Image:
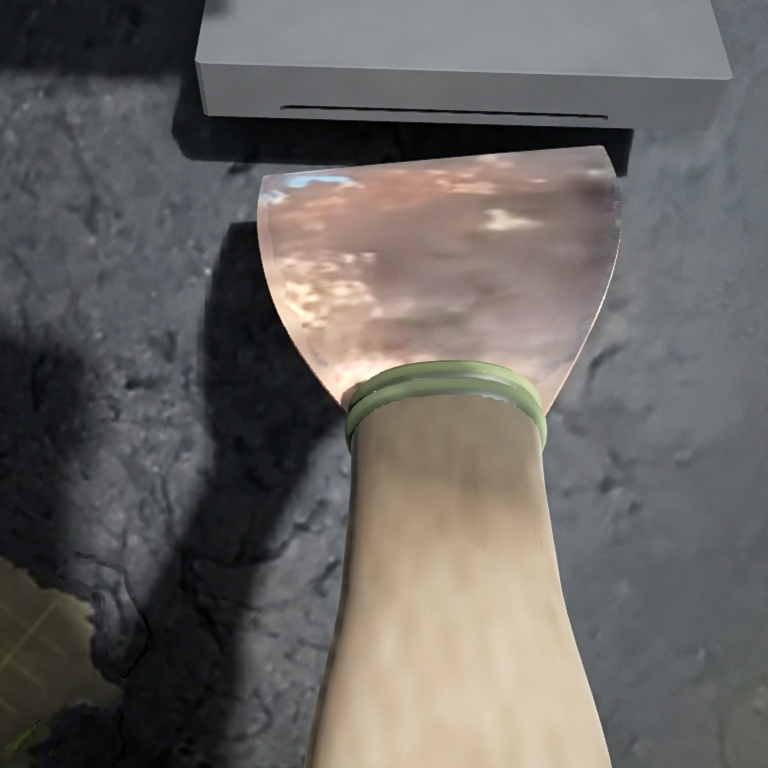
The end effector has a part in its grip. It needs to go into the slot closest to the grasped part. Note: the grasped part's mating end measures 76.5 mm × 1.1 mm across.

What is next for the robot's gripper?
Tilt the part's rear end 22° to the far side, pivoting on its leading end. Turn it 8° clockwise, as seen from its rear end. Move the part 3.5 mm right. Then slide it straight in.
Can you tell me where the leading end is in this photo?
(431, 160)
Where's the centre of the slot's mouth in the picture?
(444, 112)
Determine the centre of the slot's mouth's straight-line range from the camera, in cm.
22.2 cm
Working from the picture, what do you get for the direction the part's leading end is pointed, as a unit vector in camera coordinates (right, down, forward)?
[0.03, -0.59, 0.81]
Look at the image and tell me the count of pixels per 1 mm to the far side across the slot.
3.4
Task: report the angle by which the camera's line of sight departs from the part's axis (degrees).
22
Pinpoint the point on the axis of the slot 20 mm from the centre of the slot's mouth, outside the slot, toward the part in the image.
(447, 174)
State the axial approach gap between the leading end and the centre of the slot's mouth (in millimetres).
15.7
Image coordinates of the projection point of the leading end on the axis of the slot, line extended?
(446, 160)
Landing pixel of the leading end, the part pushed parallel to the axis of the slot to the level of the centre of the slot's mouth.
(429, 112)
